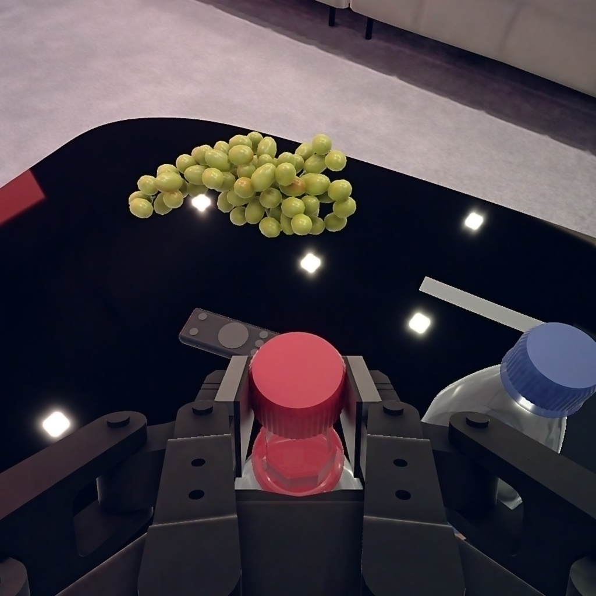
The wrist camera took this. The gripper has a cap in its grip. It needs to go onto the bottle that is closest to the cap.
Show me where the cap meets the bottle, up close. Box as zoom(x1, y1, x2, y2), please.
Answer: zoom(140, 250, 380, 490)
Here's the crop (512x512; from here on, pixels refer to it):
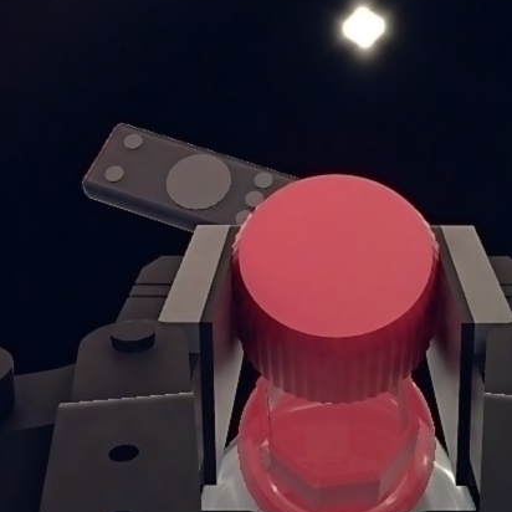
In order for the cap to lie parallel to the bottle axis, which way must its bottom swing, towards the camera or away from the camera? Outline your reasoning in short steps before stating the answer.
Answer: If it were straight, the cap would be seen about 25° from end-on
It's seen about 31° from end-on
Its top leans 31 - 25 = 6° away from the camera, so its bottom points towards the camera
So: Away
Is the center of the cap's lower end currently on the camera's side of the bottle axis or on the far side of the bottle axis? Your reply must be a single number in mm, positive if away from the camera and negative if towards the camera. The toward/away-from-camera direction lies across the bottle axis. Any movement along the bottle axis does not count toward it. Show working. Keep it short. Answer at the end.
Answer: Bottom at (335, 310), bottle at (337, 403)
Gap along the axis ≈ 5.4 mm
Pushed straight on, it lands at (335, 324)
Its miss has a component of 79.0 px away from the camera
Scale that way ≈ 6.31 px/mm
Offset = 79.0 / 6.31 = 12.5 mm
So: 12.5
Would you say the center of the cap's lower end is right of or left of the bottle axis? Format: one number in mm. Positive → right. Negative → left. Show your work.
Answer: Bottom at (335, 310), bottle at (337, 403)
Gap along the axis ≈ 5.4 mm
Pushed straight on, it lands at (335, 324)
Its miss has a component of 2.2 px left
Scale that way ≈ 6.57 px/mm
Offset = 2.2 / 6.57 = 0.3 mm
So: -0.3
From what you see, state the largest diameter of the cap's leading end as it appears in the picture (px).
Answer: 200 px
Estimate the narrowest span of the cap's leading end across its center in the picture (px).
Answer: 176 px
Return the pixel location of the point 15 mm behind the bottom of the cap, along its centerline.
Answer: (335, 254)
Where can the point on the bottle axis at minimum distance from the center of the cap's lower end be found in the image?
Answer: (337, 390)
